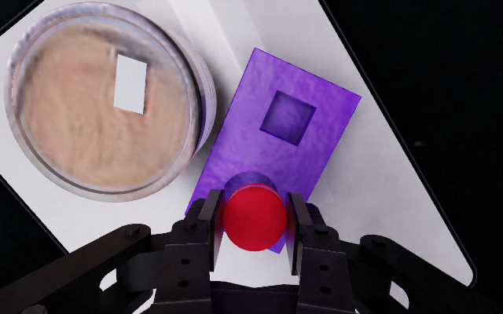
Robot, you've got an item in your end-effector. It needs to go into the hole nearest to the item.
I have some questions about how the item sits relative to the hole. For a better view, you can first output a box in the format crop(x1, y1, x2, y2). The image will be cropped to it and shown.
crop(160, 120, 300, 260)
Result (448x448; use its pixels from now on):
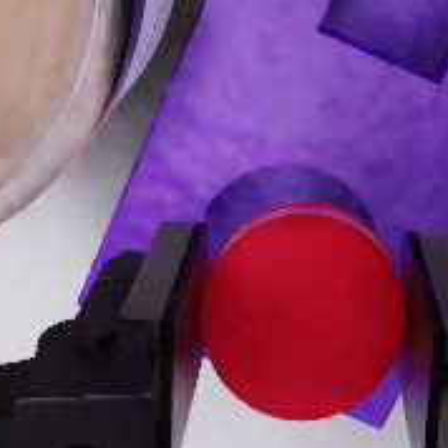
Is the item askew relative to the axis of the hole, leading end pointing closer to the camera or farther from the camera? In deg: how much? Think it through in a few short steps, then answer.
Leading end at (302, 300)
10 mm back along its center line: (302, 313)
If it were straight, that would be at (301, 329)
The difference has a component of 15.3 px closer to the camera
At about 6.34 px/mm, that's 15.3 / 6.34 = 2.4 mm
Its back end leans asin(2.4 / 10) = 14° that way, so its leading end points farther from the camera
Answer: farther, 14 degrees
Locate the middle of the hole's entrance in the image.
(286, 254)
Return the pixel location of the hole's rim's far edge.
(280, 340)
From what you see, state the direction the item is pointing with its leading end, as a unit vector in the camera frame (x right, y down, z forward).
[0.02, -0.01, 1.00]
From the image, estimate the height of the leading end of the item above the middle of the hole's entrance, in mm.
22.4 mm
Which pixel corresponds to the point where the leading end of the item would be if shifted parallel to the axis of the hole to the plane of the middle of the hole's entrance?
(304, 246)
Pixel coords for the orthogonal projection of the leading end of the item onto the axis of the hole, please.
(281, 308)
